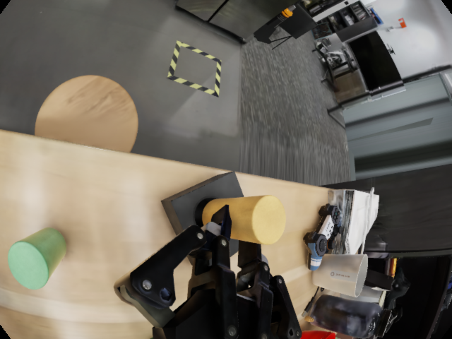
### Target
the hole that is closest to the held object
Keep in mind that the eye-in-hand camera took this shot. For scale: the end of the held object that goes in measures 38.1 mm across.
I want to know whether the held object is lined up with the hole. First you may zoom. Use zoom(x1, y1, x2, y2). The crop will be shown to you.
zoom(170, 170, 310, 310)
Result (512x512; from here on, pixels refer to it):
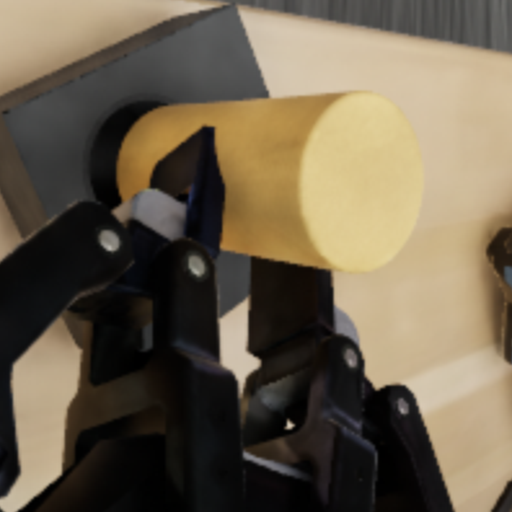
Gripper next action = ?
Move the held object 4.3 mm toward the viewer. Then guide it straight in.
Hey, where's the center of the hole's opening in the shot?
[149, 166]
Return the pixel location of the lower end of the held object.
[173, 170]
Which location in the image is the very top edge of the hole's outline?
[157, 100]
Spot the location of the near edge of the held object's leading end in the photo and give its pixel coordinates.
[115, 163]
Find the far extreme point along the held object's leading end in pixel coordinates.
[226, 176]
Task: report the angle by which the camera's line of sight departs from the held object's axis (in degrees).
33
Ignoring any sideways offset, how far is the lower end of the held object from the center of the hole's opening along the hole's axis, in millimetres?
6.6 mm
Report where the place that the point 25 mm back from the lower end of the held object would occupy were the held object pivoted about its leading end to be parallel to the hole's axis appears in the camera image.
[225, 176]
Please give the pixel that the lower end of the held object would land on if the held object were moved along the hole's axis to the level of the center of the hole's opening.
[161, 169]
